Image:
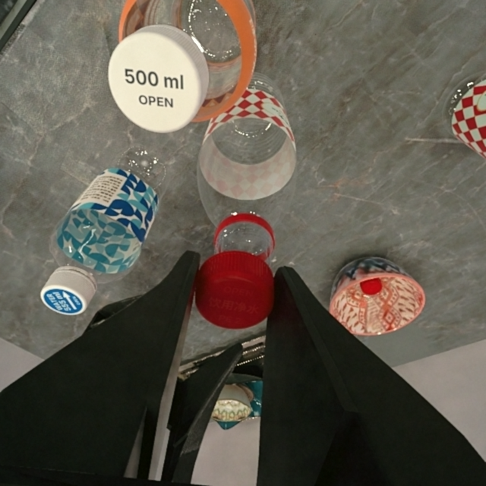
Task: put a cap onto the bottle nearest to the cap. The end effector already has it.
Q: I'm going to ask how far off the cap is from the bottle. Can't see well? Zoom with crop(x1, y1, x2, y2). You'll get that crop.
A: crop(180, 180, 320, 320)
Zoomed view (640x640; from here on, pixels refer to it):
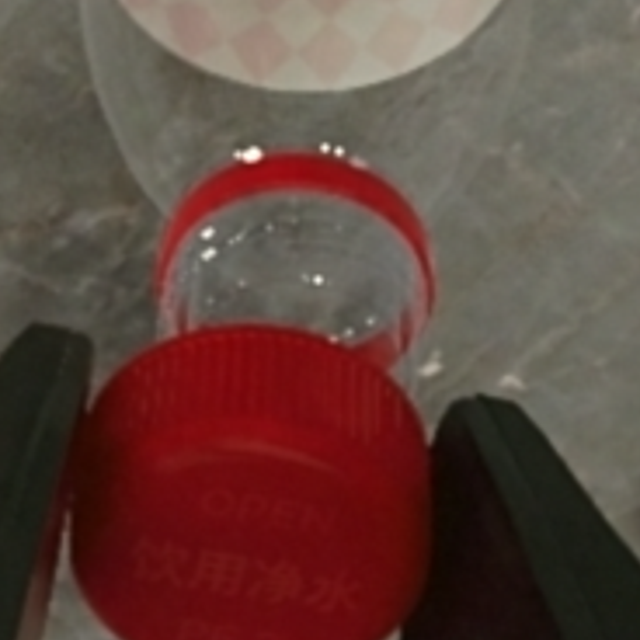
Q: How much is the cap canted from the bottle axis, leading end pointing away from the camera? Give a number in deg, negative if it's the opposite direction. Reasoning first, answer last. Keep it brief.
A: If it were straight, the cap would be seen about 46° from end-on
It's seen about 42° from end-on
Its tail end leans 46 - 42 = 4° towards the camera, so its leading end points away from the camera
So: 4
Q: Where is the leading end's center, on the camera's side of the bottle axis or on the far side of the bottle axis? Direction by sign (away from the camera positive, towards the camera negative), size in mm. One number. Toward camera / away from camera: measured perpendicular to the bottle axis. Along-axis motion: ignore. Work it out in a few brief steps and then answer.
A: Leading end at (254, 462), bottle at (291, 374)
Gap along the axis ≈ 19.2 mm
Pushed straight on, it lands at (264, 312)
Its miss has a component of 61.1 px towards the camera
Scale that way ≈ 8.02 px/mm
Offset = 61.1 / 8.02 = 7.6 mm
So: -7.6
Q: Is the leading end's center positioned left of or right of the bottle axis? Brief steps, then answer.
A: Leading end at (254, 462), bottle at (291, 374)
Gap along the axis ≈ 19.2 mm
Pushed straight on, it lands at (264, 312)
Its miss has a component of 30.8 px left
Scale that way ≈ 10.65 px/mm
Offset = 30.8 / 10.65 = 2.9 mm
So: Left
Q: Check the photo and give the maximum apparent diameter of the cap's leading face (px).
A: 348 px
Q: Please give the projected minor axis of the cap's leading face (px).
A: 260 px
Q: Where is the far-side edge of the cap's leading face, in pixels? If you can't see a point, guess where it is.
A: (249, 583)
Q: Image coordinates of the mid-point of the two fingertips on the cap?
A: (244, 511)
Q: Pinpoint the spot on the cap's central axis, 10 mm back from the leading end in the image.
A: (249, 550)
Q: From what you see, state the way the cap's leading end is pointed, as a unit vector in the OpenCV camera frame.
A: [0.02, -0.58, 0.82]
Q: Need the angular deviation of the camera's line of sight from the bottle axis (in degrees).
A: 42 degrees
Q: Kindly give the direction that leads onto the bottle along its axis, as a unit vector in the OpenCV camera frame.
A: [0.03, -0.63, 0.78]
